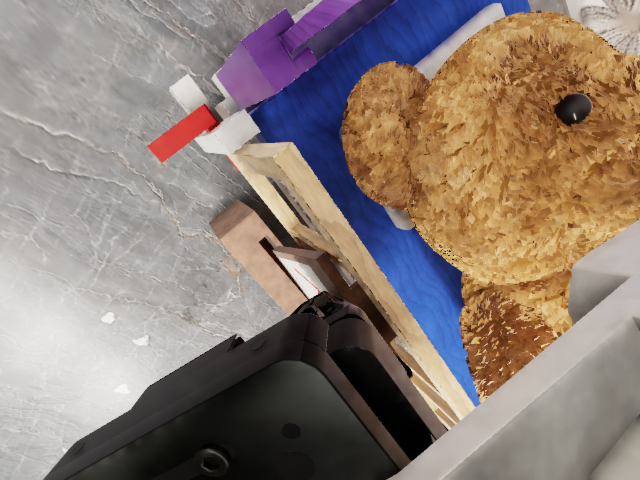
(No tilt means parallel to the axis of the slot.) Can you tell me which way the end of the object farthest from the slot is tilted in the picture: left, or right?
Left
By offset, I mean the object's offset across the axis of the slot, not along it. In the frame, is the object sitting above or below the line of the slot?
Below
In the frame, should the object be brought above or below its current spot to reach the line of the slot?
Above
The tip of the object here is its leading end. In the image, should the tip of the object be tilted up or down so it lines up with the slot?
up
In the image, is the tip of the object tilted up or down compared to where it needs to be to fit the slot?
down
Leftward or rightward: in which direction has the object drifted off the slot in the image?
Rightward
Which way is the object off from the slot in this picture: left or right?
right
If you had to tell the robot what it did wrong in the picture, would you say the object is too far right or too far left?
I'd say it's too far right.
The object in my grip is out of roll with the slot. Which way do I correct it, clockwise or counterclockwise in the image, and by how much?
Counterclockwise, by 4°.
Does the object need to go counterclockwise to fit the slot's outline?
Yes
